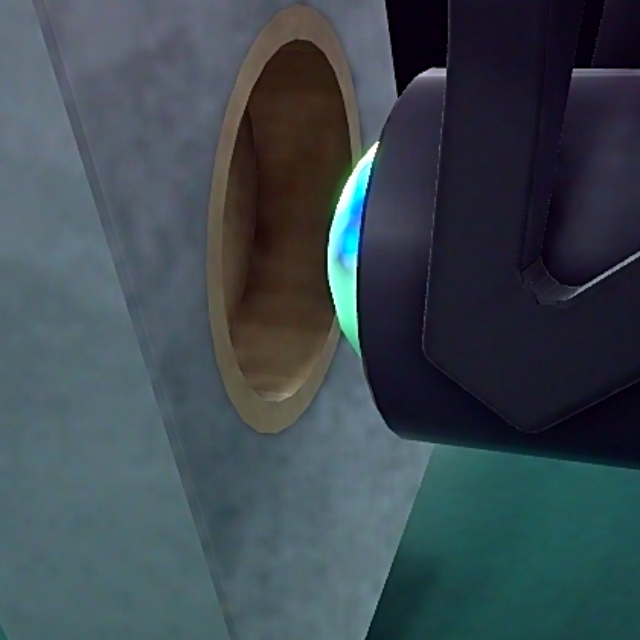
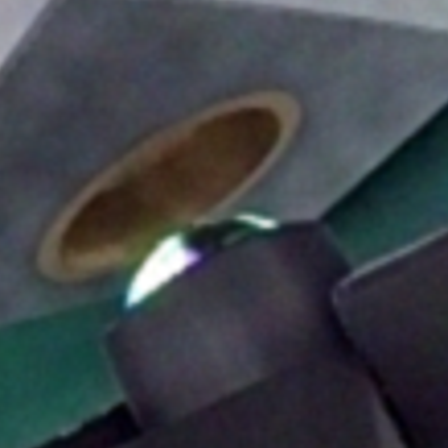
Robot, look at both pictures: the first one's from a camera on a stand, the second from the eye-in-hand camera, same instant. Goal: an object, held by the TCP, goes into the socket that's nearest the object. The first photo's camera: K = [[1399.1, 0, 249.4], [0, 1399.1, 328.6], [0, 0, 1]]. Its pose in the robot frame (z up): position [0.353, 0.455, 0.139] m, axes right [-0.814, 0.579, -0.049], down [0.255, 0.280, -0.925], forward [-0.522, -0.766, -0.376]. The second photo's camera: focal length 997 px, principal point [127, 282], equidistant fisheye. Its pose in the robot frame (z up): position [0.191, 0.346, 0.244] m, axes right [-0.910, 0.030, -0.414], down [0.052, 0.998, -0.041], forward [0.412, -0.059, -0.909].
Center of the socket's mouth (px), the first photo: [294, 222]
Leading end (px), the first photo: [342, 250]
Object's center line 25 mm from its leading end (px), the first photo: [544, 264]
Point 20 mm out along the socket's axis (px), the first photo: [450, 235]
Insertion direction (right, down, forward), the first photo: [-0.92, -0.10, 0.37]
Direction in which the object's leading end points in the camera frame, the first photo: [-0.89, -0.09, 0.44]
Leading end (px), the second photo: [186, 236]
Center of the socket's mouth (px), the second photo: [172, 192]
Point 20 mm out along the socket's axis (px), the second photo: [234, 288]
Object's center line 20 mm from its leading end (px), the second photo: [241, 337]
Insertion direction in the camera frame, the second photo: [-0.51, -0.82, 0.27]
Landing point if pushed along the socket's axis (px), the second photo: [164, 203]
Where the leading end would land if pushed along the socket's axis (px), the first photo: [287, 245]

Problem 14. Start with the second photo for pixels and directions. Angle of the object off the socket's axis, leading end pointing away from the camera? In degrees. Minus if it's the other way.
1

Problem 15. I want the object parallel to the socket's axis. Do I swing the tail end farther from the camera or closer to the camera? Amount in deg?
Farther, 1°

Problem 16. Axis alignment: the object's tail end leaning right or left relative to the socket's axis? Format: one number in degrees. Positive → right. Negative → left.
-4

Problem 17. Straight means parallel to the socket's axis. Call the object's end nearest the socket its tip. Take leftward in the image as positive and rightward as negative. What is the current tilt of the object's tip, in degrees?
-4°

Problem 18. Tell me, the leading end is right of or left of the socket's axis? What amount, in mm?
Left, 2.2 mm

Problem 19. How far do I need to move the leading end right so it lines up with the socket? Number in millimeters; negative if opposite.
2.2

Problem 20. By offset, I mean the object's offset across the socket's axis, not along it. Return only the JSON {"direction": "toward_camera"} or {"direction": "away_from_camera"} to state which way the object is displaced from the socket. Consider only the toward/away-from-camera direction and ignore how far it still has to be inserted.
{"direction": "away_from_camera"}

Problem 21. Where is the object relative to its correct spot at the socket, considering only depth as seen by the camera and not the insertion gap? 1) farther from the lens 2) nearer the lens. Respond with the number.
1
